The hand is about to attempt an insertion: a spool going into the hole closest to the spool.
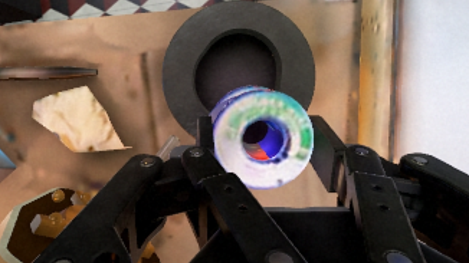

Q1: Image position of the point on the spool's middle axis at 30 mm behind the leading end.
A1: x=258, y=148

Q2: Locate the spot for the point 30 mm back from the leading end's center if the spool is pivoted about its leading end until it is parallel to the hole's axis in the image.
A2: x=253, y=143

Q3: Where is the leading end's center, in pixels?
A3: x=248, y=134

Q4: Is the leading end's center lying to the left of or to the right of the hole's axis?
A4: right

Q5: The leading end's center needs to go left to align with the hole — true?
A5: yes

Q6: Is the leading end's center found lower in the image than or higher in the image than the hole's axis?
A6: lower

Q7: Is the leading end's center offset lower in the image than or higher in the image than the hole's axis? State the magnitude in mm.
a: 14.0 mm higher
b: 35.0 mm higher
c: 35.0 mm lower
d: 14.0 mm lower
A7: c

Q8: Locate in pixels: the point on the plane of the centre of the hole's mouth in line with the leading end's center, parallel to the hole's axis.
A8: x=247, y=132

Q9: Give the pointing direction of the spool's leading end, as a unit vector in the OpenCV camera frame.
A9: [-0.02, -0.08, 1.00]

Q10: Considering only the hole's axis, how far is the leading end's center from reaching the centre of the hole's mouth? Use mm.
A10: Hard to tell from nearly end-on: probably 0 to 19 mm. A look from the side would help.

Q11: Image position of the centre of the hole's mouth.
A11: x=237, y=76

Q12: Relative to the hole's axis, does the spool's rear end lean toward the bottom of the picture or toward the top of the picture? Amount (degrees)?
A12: down, 4 deg
